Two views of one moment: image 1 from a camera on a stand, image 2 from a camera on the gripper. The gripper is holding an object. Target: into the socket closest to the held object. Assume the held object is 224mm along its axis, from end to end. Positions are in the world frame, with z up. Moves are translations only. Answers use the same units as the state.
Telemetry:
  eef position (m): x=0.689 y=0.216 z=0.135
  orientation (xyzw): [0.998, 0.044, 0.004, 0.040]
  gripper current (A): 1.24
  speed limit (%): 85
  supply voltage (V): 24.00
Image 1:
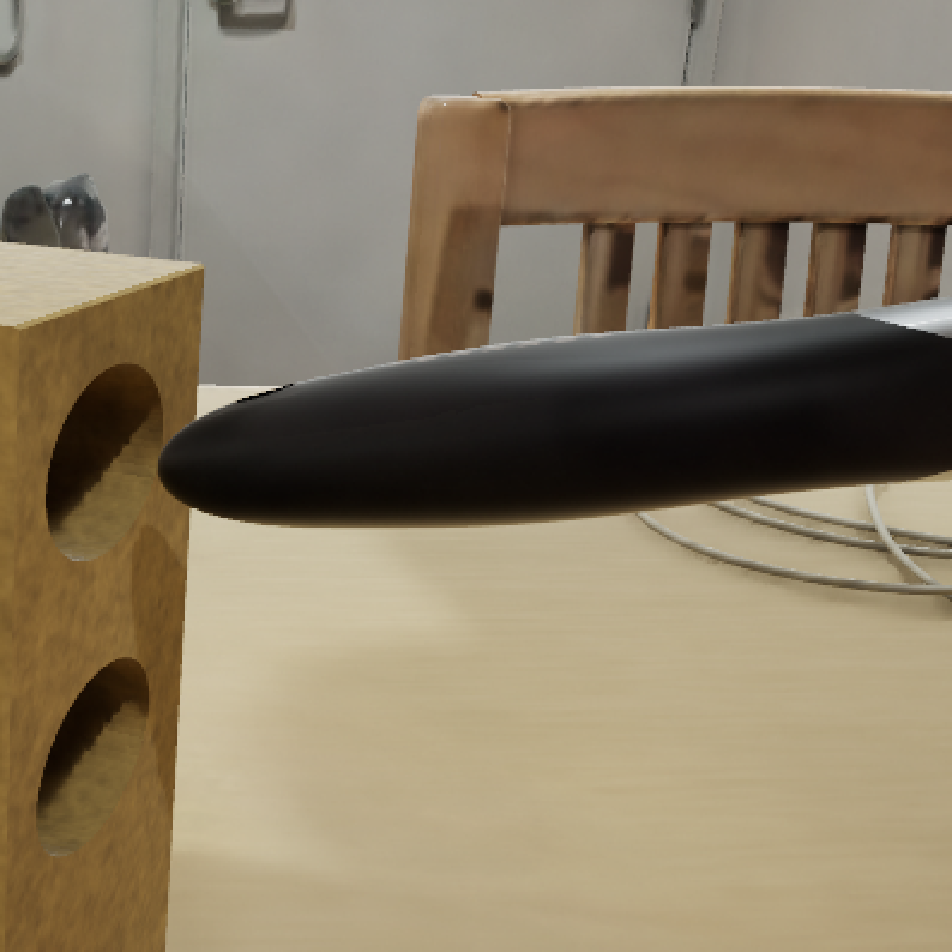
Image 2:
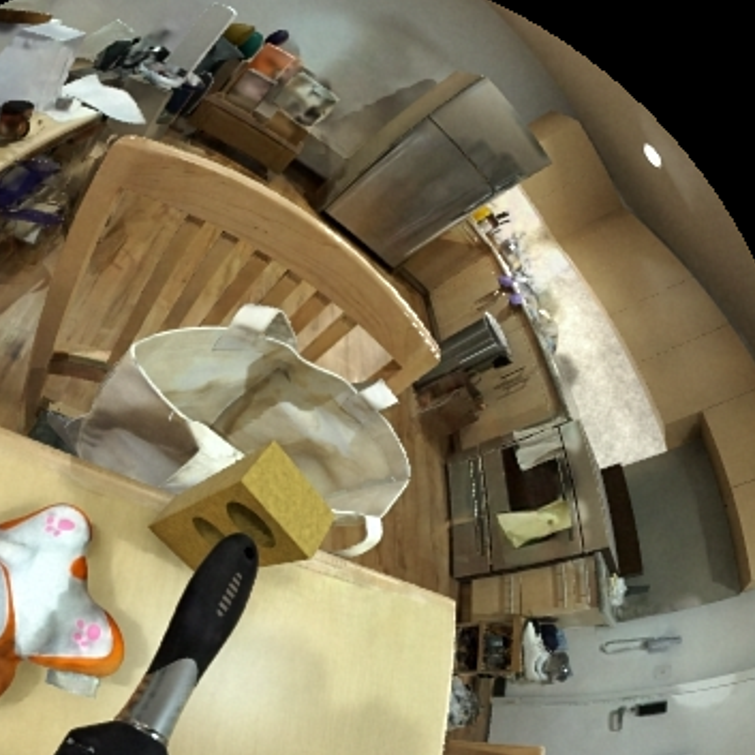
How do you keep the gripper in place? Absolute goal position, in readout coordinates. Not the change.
x=0.689 y=0.216 z=0.135
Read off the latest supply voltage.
24.00 V
